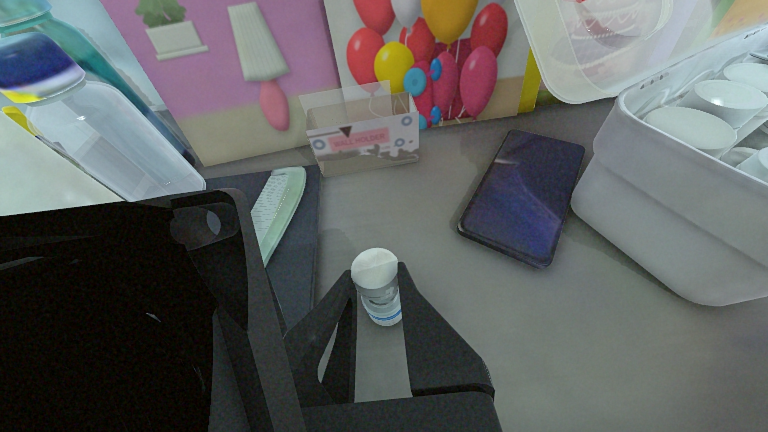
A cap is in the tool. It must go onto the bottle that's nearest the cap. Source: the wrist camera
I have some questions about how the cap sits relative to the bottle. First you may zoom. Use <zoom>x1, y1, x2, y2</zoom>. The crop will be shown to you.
<zoom>320, 220, 420, 320</zoom>
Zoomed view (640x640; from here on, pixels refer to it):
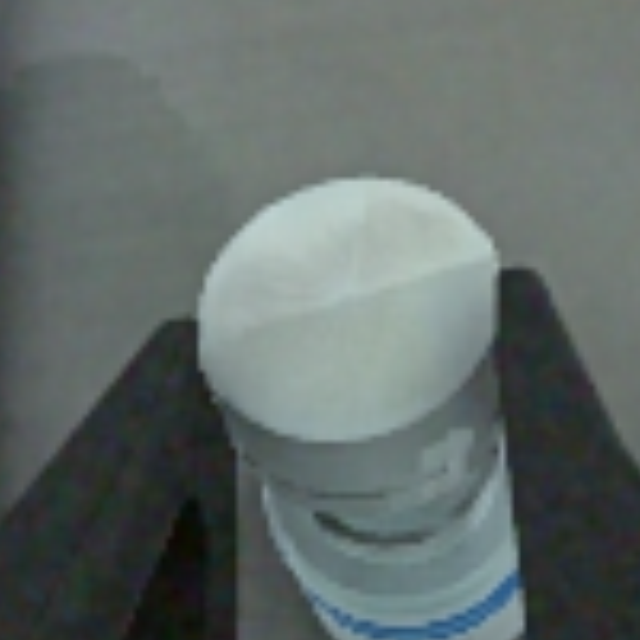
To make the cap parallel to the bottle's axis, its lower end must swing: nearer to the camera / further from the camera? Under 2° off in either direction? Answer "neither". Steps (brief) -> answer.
Lower end at [370, 373]
10 mm back along its center line: [351, 312]
If it were straight, that would be at [355, 329]
The difference has a component of 18.0 px further from the camera
At about 10.76 px/mm, that's 18.0 / 10.76 = 1.7 mm
Its top leans asin(1.7 / 10) = 10° that way, so its lower end points nearer to the camera
Answer: Further
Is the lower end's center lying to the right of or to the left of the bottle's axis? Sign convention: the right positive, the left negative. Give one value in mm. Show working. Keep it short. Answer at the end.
Lower end at [370, 373], bottle at [391, 439]
Gap along the axis ≈ 16.5 mm
Pushed straight on, it lands at [391, 436]
Its miss has a component of 1.1 px to the right
Scale that way ≈ 10.17 px/mm
Offset = 1.1 / 10.17 = 0.1 mm
Answer: 0.1
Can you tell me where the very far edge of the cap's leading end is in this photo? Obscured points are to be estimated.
[331, 257]
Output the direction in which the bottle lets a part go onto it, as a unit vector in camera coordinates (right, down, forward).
[0.11, 0.58, 0.81]
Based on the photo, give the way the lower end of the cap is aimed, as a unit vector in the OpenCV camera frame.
[0.15, 0.70, 0.70]
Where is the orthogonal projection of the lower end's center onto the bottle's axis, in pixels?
[370, 376]
